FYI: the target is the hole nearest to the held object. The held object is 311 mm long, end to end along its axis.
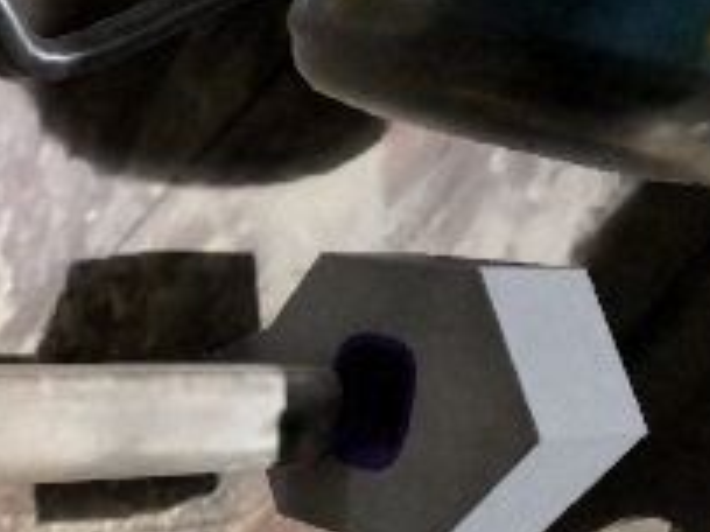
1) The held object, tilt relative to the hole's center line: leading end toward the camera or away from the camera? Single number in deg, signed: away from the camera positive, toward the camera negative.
+1
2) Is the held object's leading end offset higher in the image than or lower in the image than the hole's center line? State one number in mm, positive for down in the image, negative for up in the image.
+2
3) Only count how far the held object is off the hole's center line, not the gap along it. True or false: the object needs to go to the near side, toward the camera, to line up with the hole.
True
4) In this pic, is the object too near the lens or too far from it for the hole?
Too far
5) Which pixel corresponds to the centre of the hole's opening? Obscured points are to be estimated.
(367, 402)
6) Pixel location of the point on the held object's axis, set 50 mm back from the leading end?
(167, 420)
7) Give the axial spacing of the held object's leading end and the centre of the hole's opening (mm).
3 mm
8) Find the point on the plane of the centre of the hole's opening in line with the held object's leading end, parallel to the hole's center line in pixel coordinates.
(321, 413)
